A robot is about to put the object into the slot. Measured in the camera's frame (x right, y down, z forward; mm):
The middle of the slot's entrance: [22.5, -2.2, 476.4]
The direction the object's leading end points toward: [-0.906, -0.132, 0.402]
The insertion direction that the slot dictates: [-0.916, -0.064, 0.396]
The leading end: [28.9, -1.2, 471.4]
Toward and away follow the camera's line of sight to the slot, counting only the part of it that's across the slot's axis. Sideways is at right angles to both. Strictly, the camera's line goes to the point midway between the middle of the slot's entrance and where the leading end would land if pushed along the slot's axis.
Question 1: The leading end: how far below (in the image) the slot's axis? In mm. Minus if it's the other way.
1
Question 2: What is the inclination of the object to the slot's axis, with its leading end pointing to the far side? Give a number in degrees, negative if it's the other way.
0.5
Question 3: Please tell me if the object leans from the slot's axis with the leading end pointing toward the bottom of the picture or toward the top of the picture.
Up
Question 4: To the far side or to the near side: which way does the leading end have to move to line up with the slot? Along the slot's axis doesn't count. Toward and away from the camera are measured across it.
Far side
